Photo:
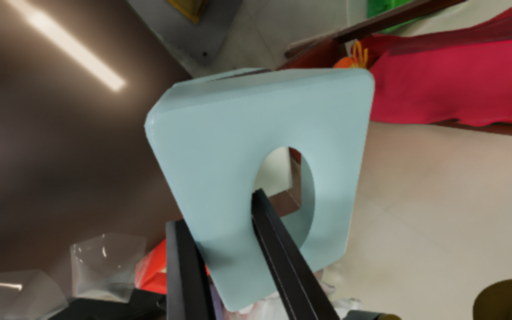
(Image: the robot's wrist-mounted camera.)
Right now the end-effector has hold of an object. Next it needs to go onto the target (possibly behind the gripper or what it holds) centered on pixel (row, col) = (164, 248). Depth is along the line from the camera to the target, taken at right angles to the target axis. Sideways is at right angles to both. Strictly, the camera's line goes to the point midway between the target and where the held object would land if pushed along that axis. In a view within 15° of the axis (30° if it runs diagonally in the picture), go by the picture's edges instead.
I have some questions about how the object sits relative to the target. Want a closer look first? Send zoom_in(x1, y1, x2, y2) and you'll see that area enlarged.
zoom_in(130, 50, 360, 280)
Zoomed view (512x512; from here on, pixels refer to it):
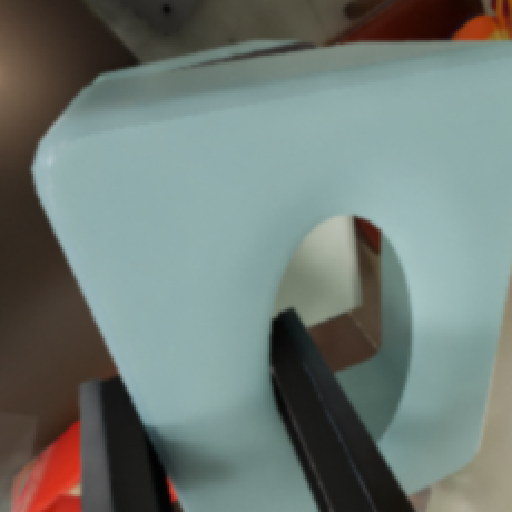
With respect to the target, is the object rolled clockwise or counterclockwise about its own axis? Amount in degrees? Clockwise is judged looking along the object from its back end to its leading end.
4° clockwise
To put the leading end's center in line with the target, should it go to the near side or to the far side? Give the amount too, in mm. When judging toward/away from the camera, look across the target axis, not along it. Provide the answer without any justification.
4.6 mm to the near side
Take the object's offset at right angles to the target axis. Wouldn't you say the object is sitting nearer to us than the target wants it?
No
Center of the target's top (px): (262, 254)
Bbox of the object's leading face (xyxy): [59, 38, 385, 432]
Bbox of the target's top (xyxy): [106, 108, 364, 376]
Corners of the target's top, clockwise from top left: (106, 173), (343, 108), (364, 306), (195, 376)
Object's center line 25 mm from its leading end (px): (294, 292)
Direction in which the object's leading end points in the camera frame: [-0.34, -0.39, 0.86]
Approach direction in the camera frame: [-0.34, -0.40, 0.85]
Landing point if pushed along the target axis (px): (270, 259)
